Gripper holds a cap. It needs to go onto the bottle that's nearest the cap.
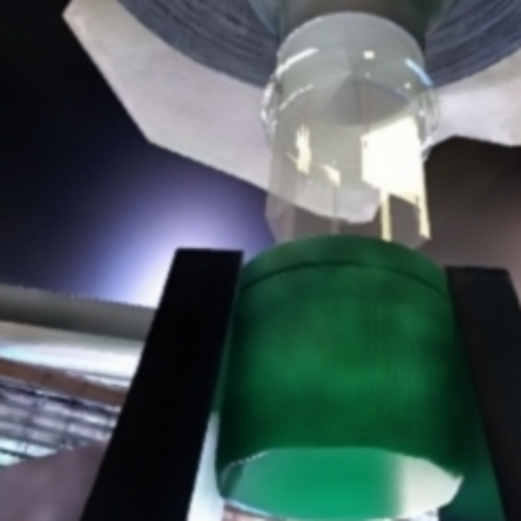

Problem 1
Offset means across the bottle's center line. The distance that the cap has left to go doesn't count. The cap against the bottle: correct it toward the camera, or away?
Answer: toward the camera

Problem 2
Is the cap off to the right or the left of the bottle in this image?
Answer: The left

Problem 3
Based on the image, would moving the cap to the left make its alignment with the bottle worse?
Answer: Yes
